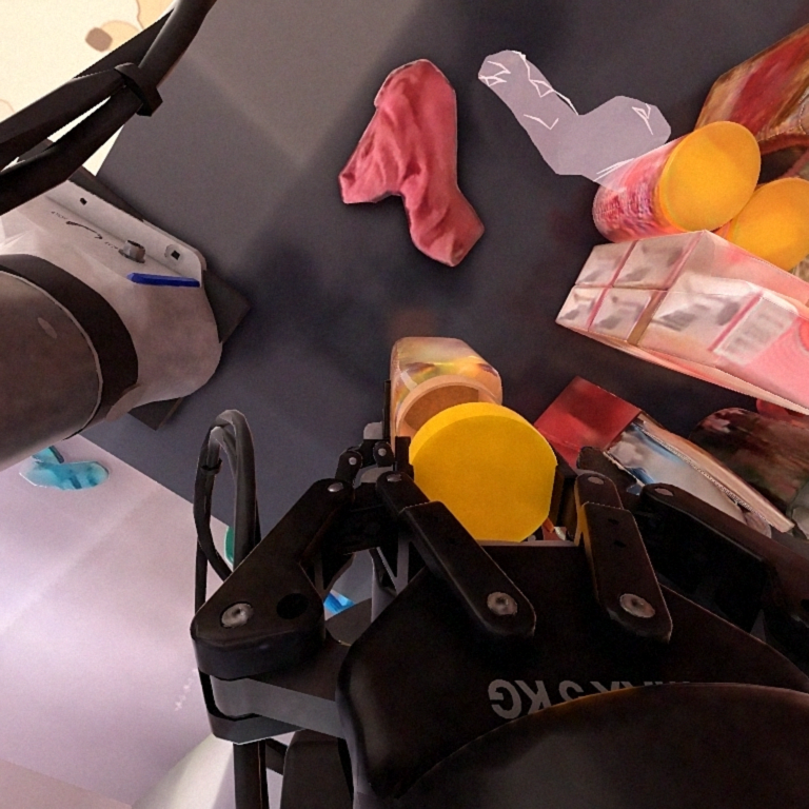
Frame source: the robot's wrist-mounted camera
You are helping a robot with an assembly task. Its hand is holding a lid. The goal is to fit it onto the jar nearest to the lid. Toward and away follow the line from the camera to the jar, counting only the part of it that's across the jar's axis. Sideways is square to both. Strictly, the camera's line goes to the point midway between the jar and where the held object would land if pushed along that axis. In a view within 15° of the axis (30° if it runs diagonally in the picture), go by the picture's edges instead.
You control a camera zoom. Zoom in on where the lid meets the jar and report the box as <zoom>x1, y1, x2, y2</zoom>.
<zoom>340, 350, 610, 620</zoom>
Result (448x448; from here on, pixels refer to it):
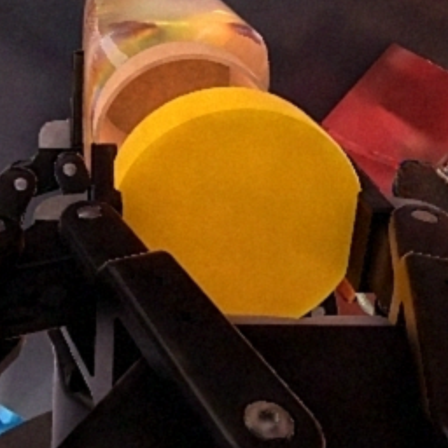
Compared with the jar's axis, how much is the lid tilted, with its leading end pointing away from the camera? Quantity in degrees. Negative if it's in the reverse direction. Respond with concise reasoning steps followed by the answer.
If it were straight, the lid would be seen about 33° from end-on
It's seen about 28° from end-on
Its tail end leans 33 - 28 = 5° nearer to the camera, so its leading end points further from the camera
=> 5
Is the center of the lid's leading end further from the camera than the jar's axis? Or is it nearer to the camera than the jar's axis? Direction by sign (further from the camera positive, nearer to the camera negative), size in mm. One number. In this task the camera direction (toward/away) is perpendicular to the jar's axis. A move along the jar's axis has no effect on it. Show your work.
Leading end at (222, 198), jar at (187, 142)
Gap along the axis ≈ 25.1 mm
Pushed straight on, it lands at (203, 155)
Its miss has a component of 17.7 px further from the camera
Scale that way ≈ 3.09 px/mm
Offset = 17.7 / 3.09 = 5.7 mm
=> 5.7
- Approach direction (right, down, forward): [-0.04, -0.34, 0.94]
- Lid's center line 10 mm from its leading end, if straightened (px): (232, 220)
